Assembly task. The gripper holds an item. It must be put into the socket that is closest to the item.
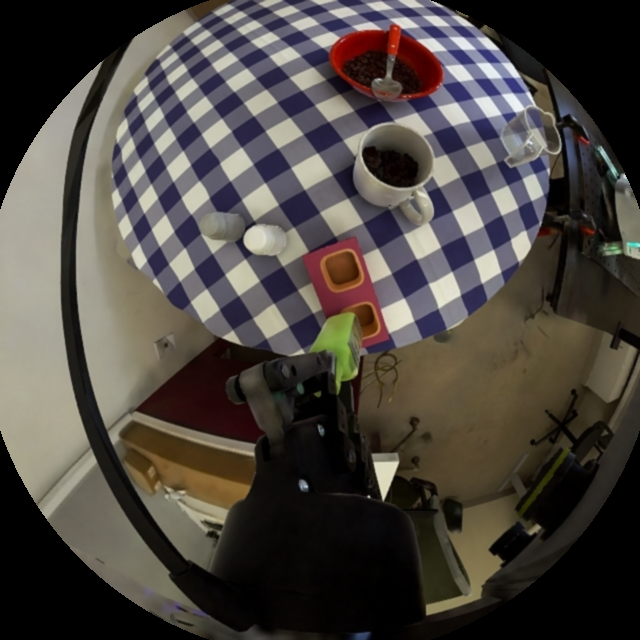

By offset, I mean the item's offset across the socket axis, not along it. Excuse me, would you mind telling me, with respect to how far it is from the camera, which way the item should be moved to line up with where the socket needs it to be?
Nearer the camera

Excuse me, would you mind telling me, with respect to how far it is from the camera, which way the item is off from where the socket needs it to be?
Too far from the camera

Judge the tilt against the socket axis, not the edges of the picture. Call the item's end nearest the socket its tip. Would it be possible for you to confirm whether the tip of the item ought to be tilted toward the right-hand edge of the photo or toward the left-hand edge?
It ought to be tilted toward the left-hand edge.

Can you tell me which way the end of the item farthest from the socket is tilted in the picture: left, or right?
Left

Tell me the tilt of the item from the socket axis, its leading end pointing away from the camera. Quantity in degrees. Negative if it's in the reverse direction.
-3

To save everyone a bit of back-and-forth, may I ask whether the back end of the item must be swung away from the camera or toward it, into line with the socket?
Toward
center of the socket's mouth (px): (360, 322)
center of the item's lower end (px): (344, 328)
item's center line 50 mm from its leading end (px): (338, 349)
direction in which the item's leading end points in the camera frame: [0.23, -0.37, 0.90]
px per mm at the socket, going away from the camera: 0.8

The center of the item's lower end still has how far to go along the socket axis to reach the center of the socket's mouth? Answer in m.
Unclear from this far: about 0.0000 to 0.0290 m. A closer look would settle it.
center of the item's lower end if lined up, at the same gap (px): (361, 325)
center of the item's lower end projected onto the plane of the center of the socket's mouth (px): (344, 325)
